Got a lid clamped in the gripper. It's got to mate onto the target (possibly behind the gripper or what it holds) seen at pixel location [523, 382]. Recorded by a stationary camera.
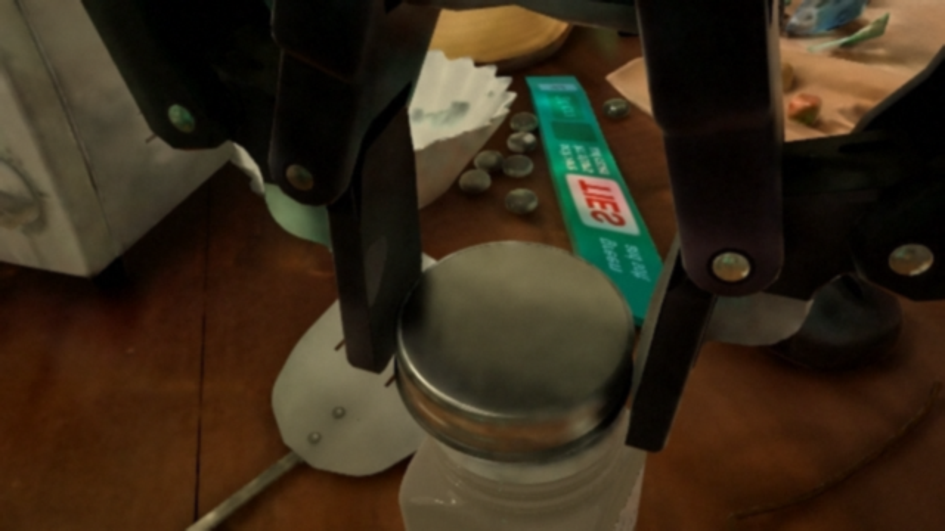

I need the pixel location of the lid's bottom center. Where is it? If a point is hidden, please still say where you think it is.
x=512, y=358
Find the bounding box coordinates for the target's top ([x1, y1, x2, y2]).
[422, 316, 624, 465]
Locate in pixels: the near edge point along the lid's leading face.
x=515, y=465
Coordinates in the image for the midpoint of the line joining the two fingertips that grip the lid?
x=509, y=376
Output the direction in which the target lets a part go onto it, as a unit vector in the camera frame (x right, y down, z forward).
[0.07, 0.79, 0.61]
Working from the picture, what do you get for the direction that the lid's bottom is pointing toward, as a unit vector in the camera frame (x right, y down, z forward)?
[0.02, 0.72, 0.70]
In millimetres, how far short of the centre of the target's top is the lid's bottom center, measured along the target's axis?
5.9 mm
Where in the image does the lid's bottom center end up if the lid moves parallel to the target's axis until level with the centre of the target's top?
x=513, y=380
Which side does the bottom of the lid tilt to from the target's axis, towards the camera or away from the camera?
away
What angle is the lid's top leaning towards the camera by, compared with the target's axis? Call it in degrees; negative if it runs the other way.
+6.4
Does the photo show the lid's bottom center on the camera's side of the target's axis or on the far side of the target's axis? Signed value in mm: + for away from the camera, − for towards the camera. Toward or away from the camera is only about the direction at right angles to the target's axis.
+0.5
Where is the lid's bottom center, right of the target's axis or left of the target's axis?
left
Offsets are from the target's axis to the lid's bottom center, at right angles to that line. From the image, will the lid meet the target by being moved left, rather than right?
No
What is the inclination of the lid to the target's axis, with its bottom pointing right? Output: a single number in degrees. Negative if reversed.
-2.7
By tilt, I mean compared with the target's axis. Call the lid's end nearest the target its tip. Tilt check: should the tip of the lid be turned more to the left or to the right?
right
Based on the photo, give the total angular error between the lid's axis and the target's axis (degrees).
6.9°
